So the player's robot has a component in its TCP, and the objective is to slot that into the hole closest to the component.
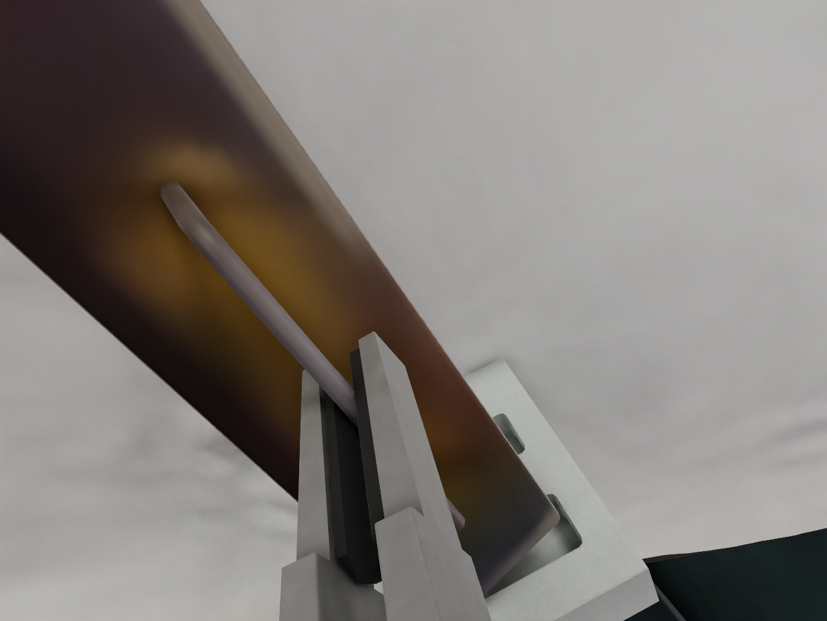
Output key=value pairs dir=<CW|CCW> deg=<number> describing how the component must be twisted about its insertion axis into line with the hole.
dir=CW deg=14
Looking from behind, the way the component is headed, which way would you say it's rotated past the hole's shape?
Counterclockwise.
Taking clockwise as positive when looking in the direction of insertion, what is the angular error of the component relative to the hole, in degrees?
-14°
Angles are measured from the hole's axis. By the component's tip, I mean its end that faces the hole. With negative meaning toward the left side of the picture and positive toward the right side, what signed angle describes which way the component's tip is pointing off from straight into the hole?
+7°
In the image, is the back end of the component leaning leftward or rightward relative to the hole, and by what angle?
Leftward, 7°
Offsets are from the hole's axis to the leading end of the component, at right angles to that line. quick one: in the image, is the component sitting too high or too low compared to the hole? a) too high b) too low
b
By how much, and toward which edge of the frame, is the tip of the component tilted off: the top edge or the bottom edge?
4° toward the bottom edge
